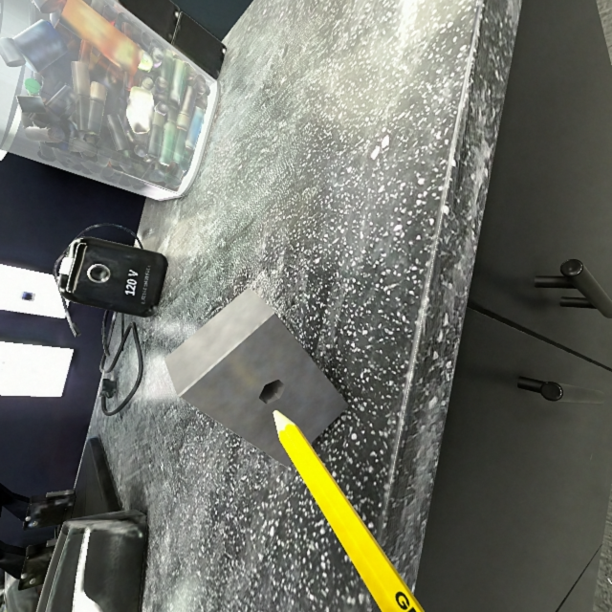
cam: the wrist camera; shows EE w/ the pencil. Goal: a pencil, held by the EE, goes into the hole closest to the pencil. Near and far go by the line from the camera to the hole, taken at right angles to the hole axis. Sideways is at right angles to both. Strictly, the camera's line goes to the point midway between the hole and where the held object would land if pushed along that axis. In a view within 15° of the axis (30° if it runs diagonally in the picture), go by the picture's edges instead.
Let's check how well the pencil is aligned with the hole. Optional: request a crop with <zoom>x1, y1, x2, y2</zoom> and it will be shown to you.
<zoom>220, 370, 340, 490</zoom>
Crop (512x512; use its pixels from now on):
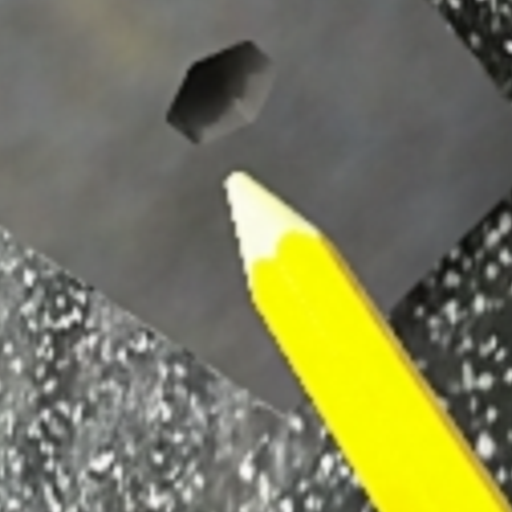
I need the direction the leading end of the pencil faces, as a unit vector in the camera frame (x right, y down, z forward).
[-0.50, -0.41, 0.76]
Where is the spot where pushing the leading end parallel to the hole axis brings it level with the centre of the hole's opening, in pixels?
(203, 132)
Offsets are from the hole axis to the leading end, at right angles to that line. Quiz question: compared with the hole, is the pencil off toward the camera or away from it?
Away from it
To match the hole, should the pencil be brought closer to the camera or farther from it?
Closer
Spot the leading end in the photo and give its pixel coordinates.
(234, 177)
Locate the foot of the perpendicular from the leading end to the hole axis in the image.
(255, 137)
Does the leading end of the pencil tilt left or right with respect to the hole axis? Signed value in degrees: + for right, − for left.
+1.5
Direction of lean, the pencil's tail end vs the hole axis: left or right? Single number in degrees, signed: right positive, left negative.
-1.5
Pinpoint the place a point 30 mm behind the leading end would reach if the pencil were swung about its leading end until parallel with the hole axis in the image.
(432, 467)
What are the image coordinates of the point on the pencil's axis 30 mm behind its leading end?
(421, 473)
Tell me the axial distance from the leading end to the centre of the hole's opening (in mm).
6.0 mm
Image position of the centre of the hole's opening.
(223, 93)
